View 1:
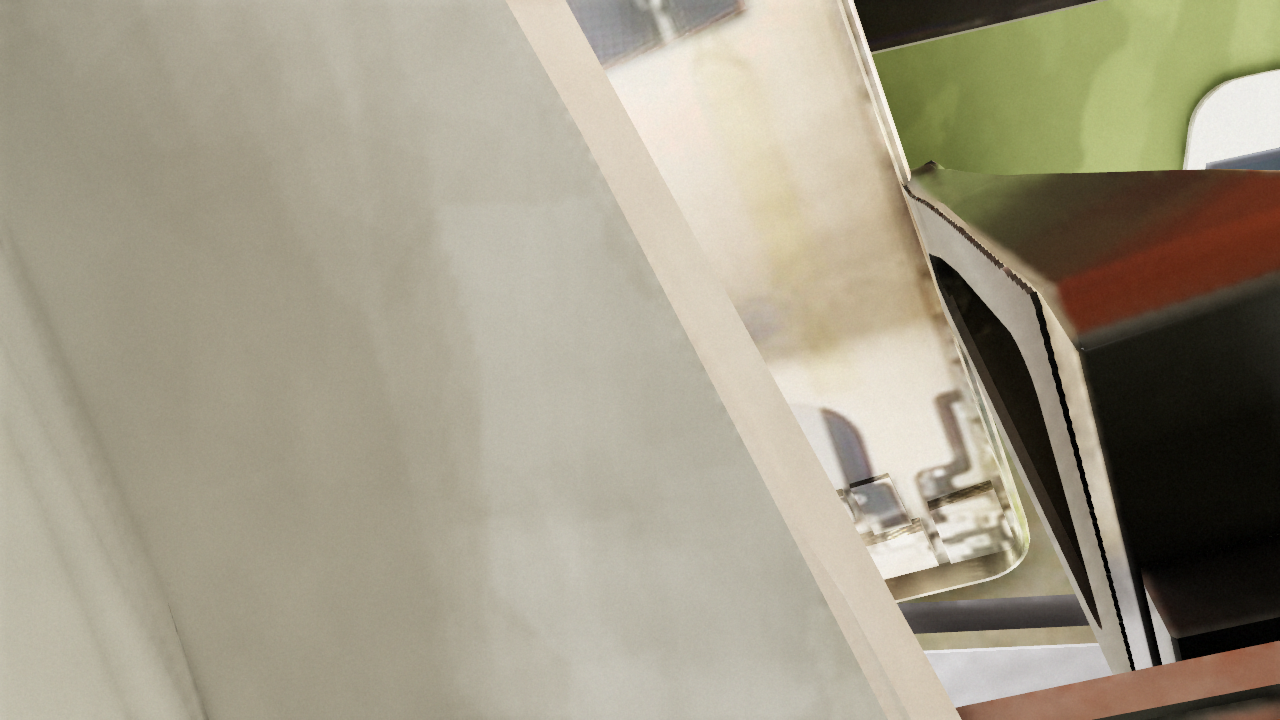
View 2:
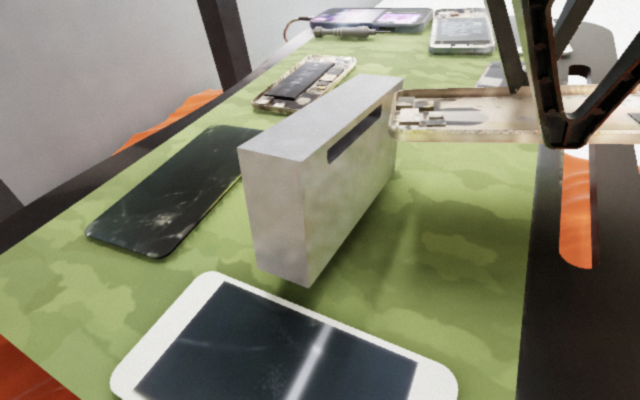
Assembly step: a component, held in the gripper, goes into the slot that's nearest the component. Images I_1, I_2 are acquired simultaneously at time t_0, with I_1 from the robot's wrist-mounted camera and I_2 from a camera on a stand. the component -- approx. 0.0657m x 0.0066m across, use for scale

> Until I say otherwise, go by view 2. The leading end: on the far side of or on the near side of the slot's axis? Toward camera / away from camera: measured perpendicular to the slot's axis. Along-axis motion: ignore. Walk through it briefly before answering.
View 2: leading end at [390, 112], slot at [358, 130]
View 1: leading end at [859, 600], slot at [1011, 613]
Let g be the gap along the axis, d the offset away from view 2's camera, and s the offset downward in view 2
s ≈ -11.4 mm
In view 2 it looks 15.2 mm out along the axis: 0.94 g + 0.35 d + 0.01 s = 15.2
In view 1 it looks -26.4 mm across the axis (right is positive): -0.99 d + 0.11 s = -26.4
Solving: g = 6.8 mm, d = 25.4 mm
Final answer: Far side
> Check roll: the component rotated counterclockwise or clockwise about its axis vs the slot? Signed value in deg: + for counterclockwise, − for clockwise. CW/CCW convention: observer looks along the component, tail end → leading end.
1
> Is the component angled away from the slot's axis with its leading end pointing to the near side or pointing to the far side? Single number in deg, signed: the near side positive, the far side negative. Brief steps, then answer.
If it were straight, the component would be seen about 74° from end-on
It's seen about 87° from end-on
Its tail end leans 87 - 74 = 13° to the far side, so its leading end points to the near side
Final answer: 13
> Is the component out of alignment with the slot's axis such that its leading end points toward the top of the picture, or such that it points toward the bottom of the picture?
Down
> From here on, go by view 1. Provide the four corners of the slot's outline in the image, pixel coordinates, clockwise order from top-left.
[830, 607], [1194, 587], [1213, 619], [833, 637]
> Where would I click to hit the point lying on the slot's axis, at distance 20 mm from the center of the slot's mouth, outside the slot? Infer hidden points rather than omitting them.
[1014, 535]
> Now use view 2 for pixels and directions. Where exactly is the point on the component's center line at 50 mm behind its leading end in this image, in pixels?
[491, 111]
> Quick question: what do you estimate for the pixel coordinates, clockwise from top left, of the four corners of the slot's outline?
[326, 150], [382, 103], [381, 116], [327, 166]
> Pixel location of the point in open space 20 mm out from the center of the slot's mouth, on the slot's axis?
[398, 137]
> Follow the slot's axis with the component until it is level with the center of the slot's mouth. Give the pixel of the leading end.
[378, 110]
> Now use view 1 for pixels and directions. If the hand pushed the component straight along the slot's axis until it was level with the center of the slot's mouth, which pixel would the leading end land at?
[861, 625]
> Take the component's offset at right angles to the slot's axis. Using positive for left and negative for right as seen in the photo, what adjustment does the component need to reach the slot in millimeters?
-27.2 mm
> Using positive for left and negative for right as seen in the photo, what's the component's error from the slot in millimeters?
+27.2 mm
